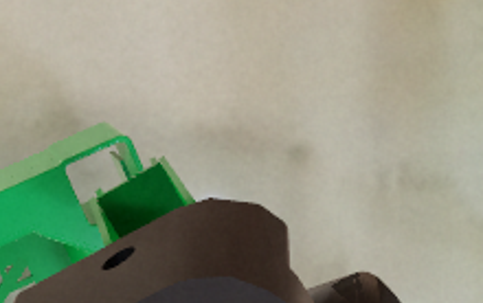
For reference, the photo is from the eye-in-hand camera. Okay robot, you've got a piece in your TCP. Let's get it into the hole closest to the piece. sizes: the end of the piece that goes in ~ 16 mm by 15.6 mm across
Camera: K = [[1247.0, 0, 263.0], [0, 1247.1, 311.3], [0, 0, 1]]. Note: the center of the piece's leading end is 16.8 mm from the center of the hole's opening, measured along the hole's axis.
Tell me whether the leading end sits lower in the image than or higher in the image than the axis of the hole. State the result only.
Lower

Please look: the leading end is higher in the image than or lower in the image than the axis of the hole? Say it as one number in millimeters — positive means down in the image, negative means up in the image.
1.6

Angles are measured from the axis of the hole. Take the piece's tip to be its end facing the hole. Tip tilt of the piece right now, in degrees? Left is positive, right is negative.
-4°

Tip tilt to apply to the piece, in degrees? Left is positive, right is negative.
+4°

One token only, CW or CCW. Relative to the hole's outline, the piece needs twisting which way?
CW

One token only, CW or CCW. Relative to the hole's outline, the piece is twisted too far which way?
CCW

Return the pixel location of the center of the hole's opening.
(107, 183)

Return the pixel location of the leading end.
(141, 202)

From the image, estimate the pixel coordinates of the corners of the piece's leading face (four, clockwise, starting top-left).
(94, 190), (154, 156), (187, 213), (129, 247)

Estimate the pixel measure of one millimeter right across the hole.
4.1

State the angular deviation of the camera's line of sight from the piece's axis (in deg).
15

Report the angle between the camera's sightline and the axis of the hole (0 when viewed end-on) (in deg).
14

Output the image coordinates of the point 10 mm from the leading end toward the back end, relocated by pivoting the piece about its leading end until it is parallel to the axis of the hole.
(150, 210)

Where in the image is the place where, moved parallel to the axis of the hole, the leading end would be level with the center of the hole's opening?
(128, 189)

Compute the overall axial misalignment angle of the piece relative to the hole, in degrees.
5
